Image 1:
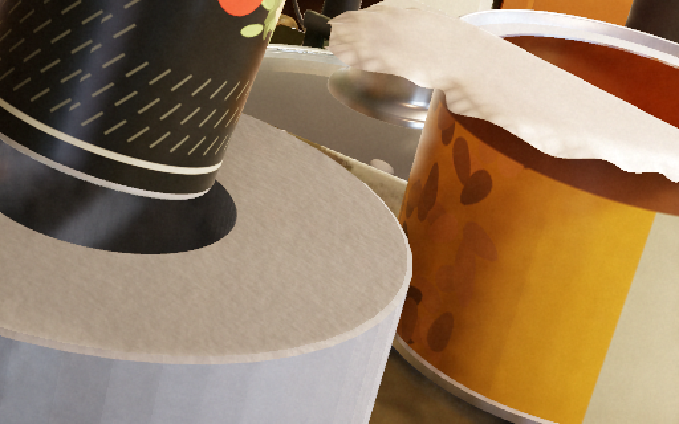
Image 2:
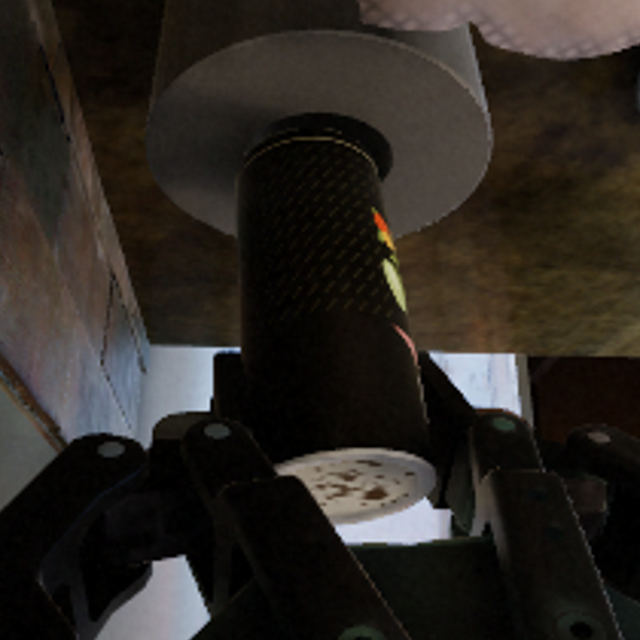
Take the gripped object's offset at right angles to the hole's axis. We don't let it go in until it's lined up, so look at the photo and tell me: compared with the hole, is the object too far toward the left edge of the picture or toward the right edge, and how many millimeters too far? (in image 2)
Toward the left edge, 3.7 mm
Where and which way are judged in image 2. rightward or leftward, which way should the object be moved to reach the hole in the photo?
rightward
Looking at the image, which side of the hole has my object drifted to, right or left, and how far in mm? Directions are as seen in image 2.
Left, 3.7 mm
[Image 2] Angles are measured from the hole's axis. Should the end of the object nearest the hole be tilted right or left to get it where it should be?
right
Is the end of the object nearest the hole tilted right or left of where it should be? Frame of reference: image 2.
left
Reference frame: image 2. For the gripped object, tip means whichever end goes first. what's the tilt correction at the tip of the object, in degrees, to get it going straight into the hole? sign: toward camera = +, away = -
+10°
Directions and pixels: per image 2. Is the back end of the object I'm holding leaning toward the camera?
Yes.
